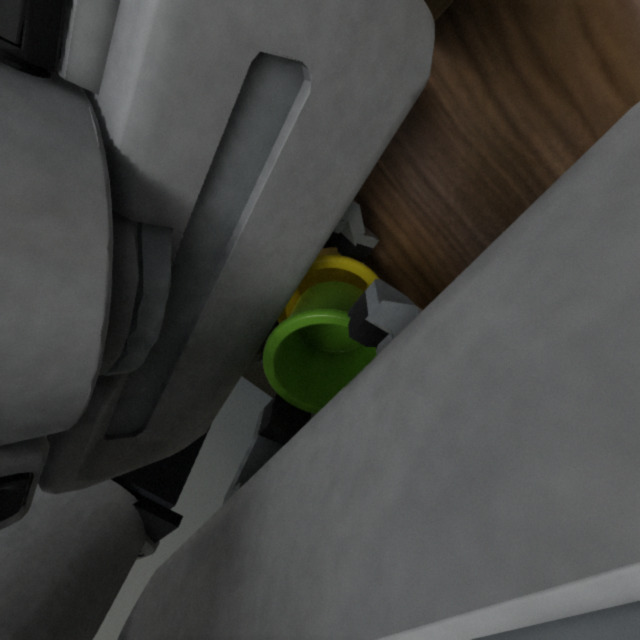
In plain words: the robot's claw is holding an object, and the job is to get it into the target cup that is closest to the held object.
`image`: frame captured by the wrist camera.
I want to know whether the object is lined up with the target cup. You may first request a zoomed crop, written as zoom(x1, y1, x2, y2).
zoom(260, 220, 430, 390)
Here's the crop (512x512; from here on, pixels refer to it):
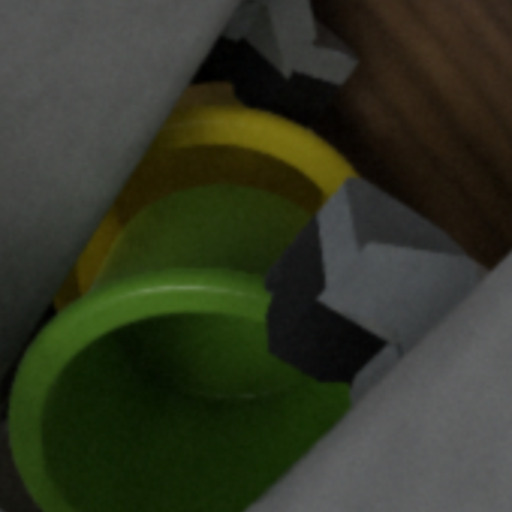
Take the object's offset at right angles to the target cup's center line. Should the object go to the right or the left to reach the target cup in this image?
The left
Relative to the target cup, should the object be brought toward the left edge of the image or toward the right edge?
It should be brought toward the left edge.
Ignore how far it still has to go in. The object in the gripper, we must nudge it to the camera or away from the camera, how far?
To the camera, 1 mm.
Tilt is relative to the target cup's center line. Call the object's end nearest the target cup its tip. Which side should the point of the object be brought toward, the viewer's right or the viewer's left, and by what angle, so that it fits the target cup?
The viewer's left, 3.4°
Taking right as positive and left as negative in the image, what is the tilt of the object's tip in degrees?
3.4°
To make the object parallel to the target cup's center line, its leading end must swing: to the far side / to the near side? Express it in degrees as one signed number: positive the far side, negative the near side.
2.4
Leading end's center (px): [225, 298]
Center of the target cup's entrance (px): [214, 276]
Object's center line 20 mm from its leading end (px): [215, 373]
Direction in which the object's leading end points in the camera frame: [0.11, -0.52, 0.84]
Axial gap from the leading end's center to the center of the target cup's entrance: 5 mm
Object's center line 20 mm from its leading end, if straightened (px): [224, 368]
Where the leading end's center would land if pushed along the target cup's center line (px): [226, 282]
